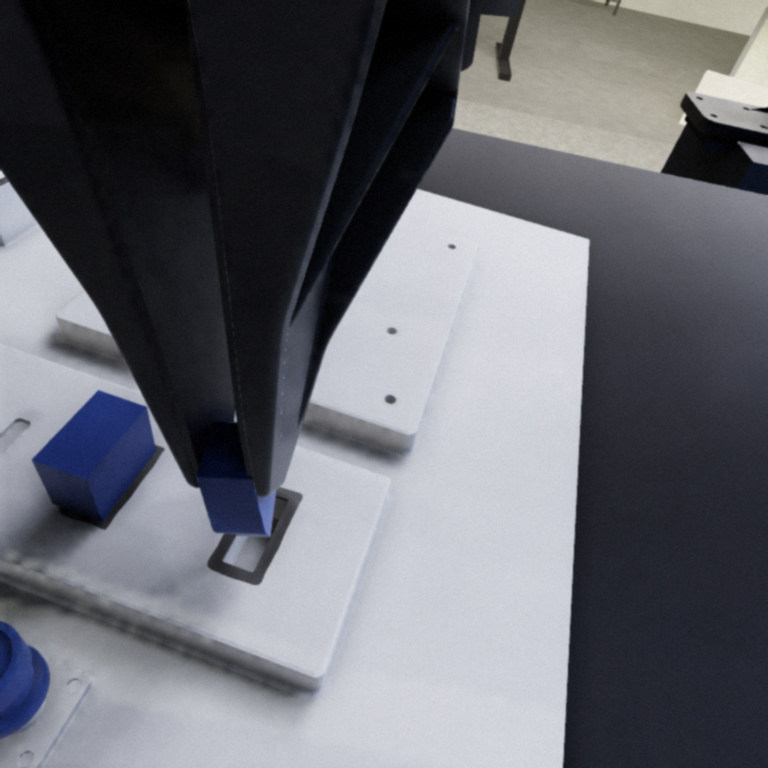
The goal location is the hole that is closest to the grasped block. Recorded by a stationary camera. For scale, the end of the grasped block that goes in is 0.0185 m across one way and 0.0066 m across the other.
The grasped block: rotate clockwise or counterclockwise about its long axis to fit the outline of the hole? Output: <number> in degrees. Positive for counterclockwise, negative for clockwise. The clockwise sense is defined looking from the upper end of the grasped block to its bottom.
-16
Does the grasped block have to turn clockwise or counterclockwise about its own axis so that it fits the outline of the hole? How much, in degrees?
16° clockwise
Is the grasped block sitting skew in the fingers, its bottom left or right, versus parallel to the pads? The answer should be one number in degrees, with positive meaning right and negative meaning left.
0
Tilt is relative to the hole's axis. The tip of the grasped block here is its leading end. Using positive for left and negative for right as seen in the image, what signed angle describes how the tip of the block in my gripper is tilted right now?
-12°
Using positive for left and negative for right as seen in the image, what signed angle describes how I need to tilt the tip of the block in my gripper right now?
12°
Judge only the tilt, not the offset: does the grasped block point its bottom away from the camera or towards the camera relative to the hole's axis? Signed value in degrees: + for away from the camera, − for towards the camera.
+17
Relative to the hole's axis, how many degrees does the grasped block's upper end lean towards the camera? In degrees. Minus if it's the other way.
+17
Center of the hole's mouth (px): (257, 529)
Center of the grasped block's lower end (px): (260, 491)
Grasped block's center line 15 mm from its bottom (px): (243, 469)
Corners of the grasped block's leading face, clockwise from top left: (250, 448), (281, 449), (270, 537), (237, 536)
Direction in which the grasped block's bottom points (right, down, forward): [0.01, 0.44, 0.90]
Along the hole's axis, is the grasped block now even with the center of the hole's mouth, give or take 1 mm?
No
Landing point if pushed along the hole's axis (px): (260, 527)
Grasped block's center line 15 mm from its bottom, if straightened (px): (260, 447)
